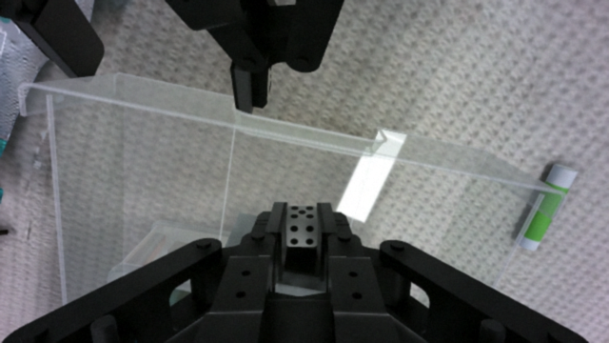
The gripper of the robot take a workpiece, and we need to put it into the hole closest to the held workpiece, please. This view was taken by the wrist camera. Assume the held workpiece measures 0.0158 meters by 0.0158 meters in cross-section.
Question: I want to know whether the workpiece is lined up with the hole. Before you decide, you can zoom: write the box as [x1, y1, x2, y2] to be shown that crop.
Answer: [230, 180, 350, 300]
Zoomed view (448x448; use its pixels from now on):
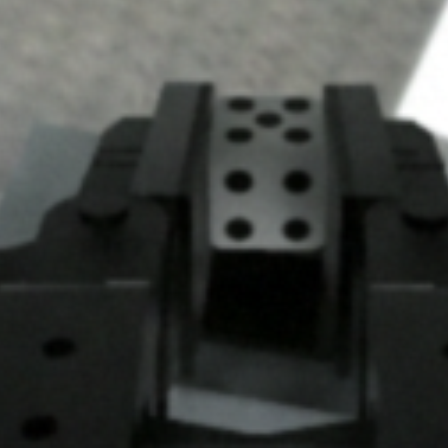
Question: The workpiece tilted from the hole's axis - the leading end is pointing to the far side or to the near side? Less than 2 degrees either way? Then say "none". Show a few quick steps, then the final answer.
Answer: Leading end at (267, 218)
10 mm back along its center line: (268, 157)
If it were straight, that would be at (283, 155)
The difference has a component of 3.7 px to the near side
At about 3.66 px/mm, that's 3.7 / 3.66 = 1.0 mm
Its tail end leans asin(1.0 / 10) = 6° that way, so its leading end points to the far side
Answer: far side
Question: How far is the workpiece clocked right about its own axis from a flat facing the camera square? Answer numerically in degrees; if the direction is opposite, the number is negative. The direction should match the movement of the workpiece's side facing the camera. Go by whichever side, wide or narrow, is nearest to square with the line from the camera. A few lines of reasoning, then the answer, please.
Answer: Across its leading end, its midline runs from (211, 218) to (324, 219)
Square to the camera, that would run from (211, 218) to (324, 219)
So it's rolled about 0°
Answer: 0
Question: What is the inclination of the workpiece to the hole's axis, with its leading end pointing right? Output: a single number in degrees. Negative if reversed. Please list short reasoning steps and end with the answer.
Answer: Leading end at (267, 218)
10 mm back along its center line: (268, 157)
If it were straight, that would be at (283, 155)
The difference has a component of 14.5 px left
At about 7.51 px/mm, that's 14.5 / 7.51 = 1.9 mm
Its tail end leans asin(1.9 / 10) = 11° that way, so its leading end points right
Answer: 11
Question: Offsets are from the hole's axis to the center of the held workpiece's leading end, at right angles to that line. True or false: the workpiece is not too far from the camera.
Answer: False
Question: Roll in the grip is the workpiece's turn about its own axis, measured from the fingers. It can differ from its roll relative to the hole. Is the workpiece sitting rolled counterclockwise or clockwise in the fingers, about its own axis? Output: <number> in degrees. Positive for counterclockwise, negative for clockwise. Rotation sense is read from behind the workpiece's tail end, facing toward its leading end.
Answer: 0
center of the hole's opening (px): (258, 291)
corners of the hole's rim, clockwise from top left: (188, 233), (330, 260), (336, 355), (176, 326)
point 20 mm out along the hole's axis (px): (291, 162)
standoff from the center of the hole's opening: 7.6 mm
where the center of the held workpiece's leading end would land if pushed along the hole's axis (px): (256, 264)
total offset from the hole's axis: 5.9 mm
